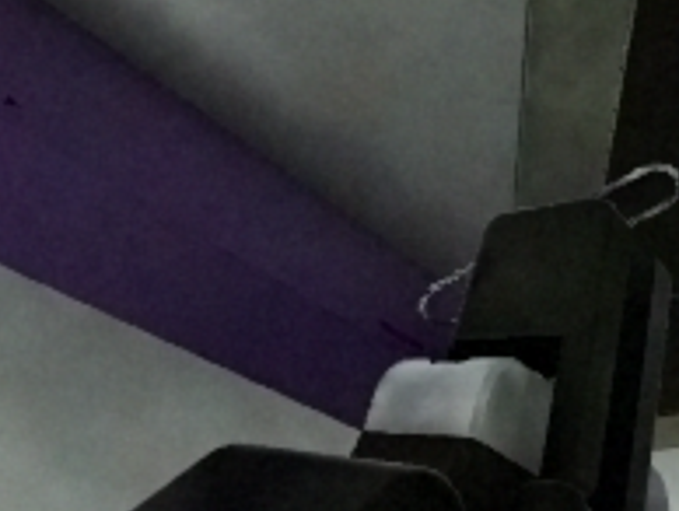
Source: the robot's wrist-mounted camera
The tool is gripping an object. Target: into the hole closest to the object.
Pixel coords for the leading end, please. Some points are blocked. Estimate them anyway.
[424, 318]
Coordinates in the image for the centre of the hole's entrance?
[403, 337]
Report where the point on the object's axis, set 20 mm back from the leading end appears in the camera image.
[526, 263]
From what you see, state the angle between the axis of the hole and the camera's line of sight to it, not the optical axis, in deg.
60.5
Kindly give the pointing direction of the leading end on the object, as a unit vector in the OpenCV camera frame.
[-0.83, 0.49, 0.28]
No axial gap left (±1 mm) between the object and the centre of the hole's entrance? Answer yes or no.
No
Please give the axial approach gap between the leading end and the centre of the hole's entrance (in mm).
6.4
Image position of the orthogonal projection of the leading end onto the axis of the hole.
[431, 317]
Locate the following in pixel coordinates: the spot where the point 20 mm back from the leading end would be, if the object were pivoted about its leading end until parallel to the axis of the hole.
[518, 251]
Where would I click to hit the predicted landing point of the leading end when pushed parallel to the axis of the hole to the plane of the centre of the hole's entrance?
[396, 338]
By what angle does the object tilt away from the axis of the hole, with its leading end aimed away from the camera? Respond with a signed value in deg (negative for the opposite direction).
-1.2
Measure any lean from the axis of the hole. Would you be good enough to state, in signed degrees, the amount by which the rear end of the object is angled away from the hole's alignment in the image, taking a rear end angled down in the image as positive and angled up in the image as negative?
+6.3°
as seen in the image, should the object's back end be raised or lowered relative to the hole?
it should be raised.
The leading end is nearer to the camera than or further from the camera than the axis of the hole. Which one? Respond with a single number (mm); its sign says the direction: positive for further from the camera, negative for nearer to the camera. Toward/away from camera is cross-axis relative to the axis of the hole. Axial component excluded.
-2.3
